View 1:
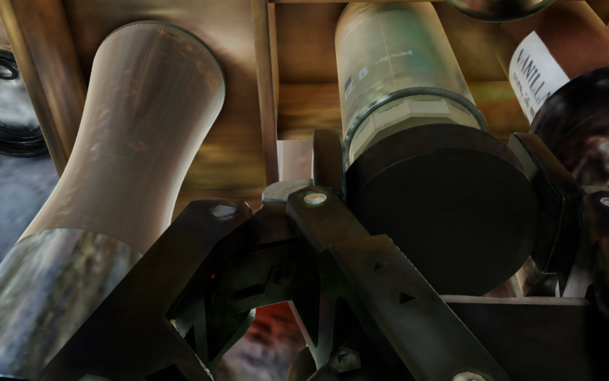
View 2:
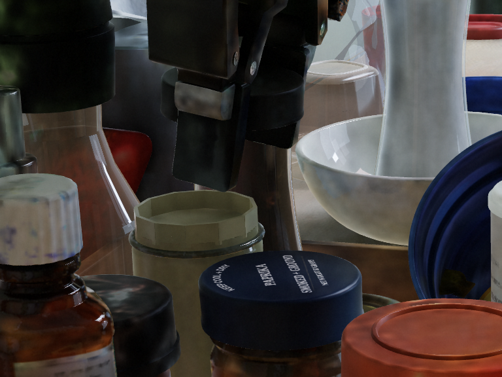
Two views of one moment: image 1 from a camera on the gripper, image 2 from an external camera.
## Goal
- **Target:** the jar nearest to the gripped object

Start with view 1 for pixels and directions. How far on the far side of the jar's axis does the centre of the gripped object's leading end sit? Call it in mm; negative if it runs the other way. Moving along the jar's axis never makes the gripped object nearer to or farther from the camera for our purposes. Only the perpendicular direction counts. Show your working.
View 1: leading end at (429, 208), jar at (419, 170)
View 2: leading end at (232, 111), jar at (195, 206)
Let g be the gap along the axis, d the offset away from view 1's camera, and s the offset to the right in view 1
s ≈ 0.1 mm
In view 1 it looks 10.2 mm out along the axis: 0.63 g + 0.78 d = 10.2
In view 2 it looks 32.4 mm out along the axis: 0.96 g + 0.03 d - 0.28 s = 32.4
Solving: g = 34.2 mm, d = -14.6 mm
Answer: -14.6

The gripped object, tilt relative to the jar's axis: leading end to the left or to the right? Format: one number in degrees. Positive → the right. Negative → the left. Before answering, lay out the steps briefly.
Leading end at (429, 208)
10 mm back along its center line: (436, 232)
If it were straight, that would be at (435, 234)
The difference has a component of 1.2 px to the right
At about 4.14 px/mm, that's 1.2 / 4.14 = 0.3 mm
Its back end leans asin(0.3 / 10) = 2° that way, so its leading end points to the left
Answer: -2

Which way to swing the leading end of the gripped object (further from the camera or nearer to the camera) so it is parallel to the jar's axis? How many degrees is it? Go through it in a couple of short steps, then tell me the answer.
If it were straight, the gripped object would be seen about 42° from end-on
It's seen about 38° from end-on
Its back end leans 42 - 38 = 4° nearer to the camera, so its leading end points further from the camera
Answer: 4° nearer

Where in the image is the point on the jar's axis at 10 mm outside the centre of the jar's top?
(424, 190)

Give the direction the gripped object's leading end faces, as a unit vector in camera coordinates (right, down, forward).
[0.00, -0.57, 0.82]

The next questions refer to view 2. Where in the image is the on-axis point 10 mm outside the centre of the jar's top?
(193, 179)

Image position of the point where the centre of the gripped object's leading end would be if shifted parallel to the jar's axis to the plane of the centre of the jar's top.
(236, 206)

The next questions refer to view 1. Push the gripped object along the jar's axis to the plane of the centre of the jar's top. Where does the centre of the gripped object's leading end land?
(411, 133)

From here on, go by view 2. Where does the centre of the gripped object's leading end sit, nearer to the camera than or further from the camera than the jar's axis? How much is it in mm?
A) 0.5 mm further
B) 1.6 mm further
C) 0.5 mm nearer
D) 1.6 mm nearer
D
